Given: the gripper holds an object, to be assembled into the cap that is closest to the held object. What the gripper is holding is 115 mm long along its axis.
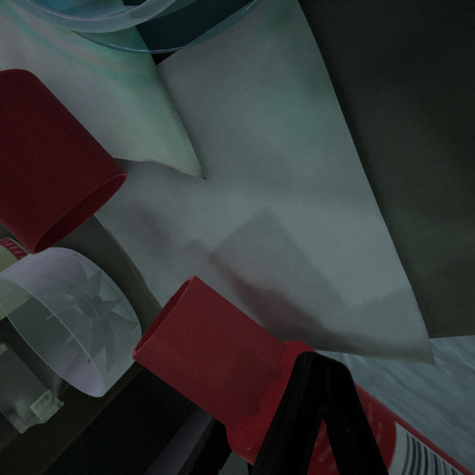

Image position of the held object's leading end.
(162, 314)

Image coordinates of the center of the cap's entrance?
(81, 213)

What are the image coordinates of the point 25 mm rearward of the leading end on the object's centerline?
(233, 367)

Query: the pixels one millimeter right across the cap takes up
3.7

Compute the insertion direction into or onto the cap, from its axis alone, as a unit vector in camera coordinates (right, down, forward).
[-0.67, -0.74, -0.11]

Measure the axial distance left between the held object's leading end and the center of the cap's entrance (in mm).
35.6

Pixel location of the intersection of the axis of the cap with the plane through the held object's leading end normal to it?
(168, 305)

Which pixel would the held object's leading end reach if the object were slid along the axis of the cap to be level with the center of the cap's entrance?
(70, 217)

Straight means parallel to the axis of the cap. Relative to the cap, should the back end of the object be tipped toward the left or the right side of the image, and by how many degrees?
Toward the left side, 9 degrees

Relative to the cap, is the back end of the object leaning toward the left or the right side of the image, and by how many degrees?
Toward the right side, 9 degrees

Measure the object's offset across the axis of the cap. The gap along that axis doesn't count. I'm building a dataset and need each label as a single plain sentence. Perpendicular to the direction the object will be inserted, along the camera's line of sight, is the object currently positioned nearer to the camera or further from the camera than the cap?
It is positioned nearer to the camera.

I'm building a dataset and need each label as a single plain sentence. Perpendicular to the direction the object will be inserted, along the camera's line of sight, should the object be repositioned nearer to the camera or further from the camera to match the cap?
It should be repositioned further from the camera.

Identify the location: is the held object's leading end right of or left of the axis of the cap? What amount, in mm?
2.9 mm left

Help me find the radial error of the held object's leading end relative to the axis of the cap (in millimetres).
6.6
